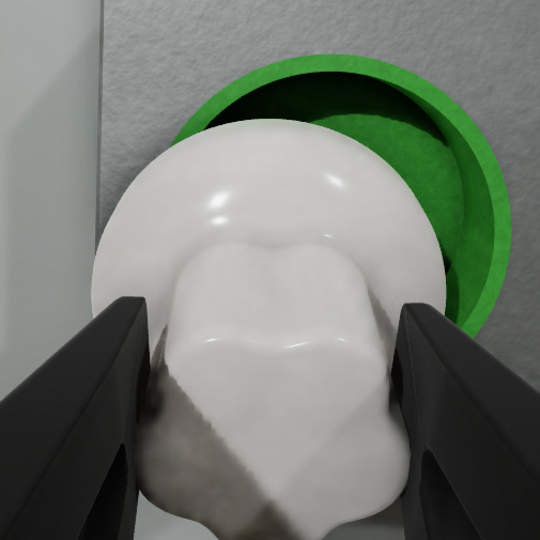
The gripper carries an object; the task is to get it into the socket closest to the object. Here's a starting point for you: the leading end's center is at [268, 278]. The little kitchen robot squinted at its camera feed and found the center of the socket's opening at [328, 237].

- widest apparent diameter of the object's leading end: 333 px
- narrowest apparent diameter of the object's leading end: 298 px
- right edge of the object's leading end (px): [434, 257]
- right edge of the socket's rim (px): [493, 215]
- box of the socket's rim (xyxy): [163, 71, 494, 393]
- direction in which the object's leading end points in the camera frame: [-0.01, -0.29, 0.96]
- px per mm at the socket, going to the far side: 6.2
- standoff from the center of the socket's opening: 0.0049 m
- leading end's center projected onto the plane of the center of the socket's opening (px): [268, 268]
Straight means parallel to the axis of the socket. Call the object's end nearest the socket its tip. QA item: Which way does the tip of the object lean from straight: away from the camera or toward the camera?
The tip leans 10° toward the camera.
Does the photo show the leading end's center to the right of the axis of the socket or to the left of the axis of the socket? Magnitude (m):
left, 0.0100 m
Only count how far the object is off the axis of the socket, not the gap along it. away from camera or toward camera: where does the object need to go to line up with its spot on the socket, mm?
toward camera, 3.7 mm
